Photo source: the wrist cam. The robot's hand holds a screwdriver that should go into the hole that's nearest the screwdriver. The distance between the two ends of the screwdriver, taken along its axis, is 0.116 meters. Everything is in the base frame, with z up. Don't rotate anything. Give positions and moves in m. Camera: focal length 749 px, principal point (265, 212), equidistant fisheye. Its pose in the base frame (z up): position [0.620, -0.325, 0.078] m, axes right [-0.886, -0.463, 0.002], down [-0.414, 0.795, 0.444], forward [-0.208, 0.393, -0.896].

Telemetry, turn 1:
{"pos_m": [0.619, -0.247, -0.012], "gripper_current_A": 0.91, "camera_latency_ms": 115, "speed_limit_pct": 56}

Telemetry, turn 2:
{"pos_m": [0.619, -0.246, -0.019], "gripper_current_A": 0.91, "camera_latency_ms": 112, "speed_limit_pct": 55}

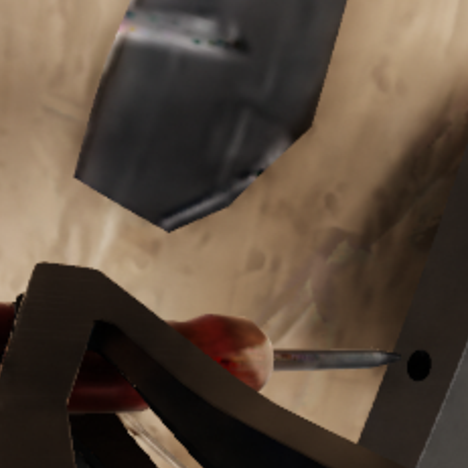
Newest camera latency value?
112 ms
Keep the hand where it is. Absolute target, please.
[0.619, -0.246, -0.019]
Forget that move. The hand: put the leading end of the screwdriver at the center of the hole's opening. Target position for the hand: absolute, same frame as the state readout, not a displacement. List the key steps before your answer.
Now at [0.619, -0.246, -0.019]
Move by [-0.004, -0.001, 0.002]
x: 0.619 - 0.004 = 0.615
y: -0.246 - 0.001 = -0.247
z: -0.019 + 0.002 = -0.017
Answer: [0.615, -0.247, -0.017]
